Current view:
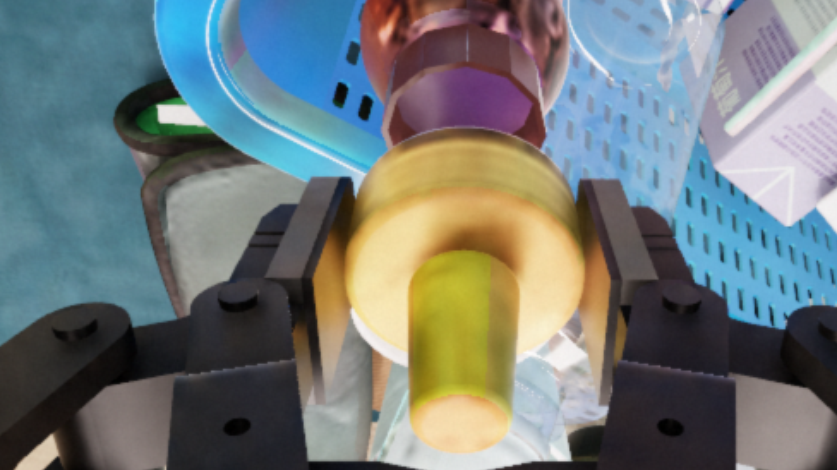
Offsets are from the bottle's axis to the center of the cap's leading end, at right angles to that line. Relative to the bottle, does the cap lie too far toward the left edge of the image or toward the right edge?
It lies too far toward the right edge.

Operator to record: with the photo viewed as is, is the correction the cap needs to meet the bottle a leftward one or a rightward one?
Leftward

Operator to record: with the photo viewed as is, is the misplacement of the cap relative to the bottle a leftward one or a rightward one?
Rightward

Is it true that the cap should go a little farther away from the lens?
Yes

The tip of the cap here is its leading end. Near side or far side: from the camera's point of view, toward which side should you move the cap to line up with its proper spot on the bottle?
Far side

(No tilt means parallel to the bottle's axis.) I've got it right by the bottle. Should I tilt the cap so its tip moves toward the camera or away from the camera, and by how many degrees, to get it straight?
Tip toward the camera, 3°

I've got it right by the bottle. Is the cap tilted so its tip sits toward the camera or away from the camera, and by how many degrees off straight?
Tip away from the camera, 3°

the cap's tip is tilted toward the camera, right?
no
